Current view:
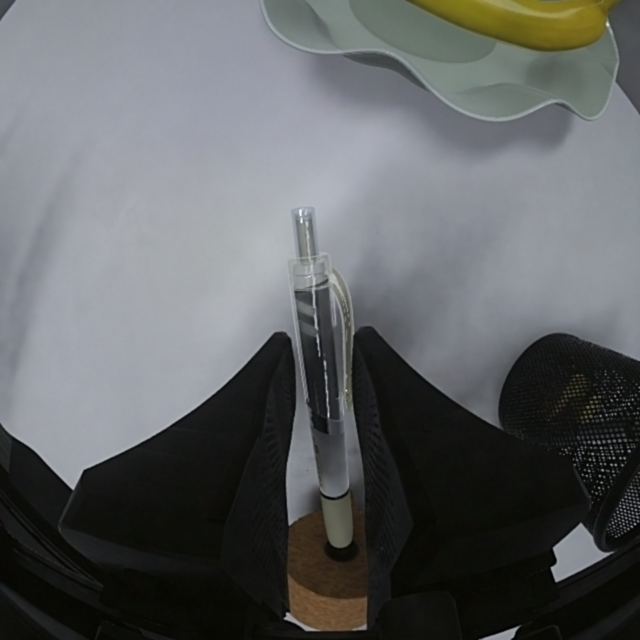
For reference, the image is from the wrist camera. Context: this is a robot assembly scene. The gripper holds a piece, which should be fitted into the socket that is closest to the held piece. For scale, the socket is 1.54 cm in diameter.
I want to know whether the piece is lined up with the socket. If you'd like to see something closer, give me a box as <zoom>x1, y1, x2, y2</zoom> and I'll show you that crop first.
<zoom>300, 490, 410, 600</zoom>
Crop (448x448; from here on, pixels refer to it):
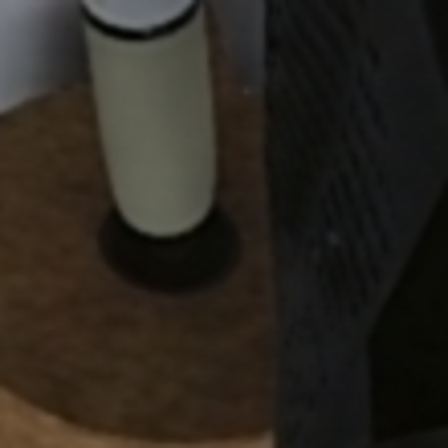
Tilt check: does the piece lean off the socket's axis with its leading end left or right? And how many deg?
Right, 8 degrees
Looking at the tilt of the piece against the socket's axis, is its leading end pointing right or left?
Right
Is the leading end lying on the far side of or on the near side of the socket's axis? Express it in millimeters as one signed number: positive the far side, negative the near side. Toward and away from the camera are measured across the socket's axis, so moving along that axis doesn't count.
-3
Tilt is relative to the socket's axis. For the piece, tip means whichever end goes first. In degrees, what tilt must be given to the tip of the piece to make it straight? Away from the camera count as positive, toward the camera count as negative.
-11°
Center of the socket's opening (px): (170, 241)
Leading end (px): (172, 252)
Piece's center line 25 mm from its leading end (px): (160, 152)
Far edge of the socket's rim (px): (180, 197)
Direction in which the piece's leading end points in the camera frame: [0.10, 0.94, 0.34]
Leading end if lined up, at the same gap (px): (171, 235)
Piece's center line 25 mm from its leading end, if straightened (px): (199, 124)
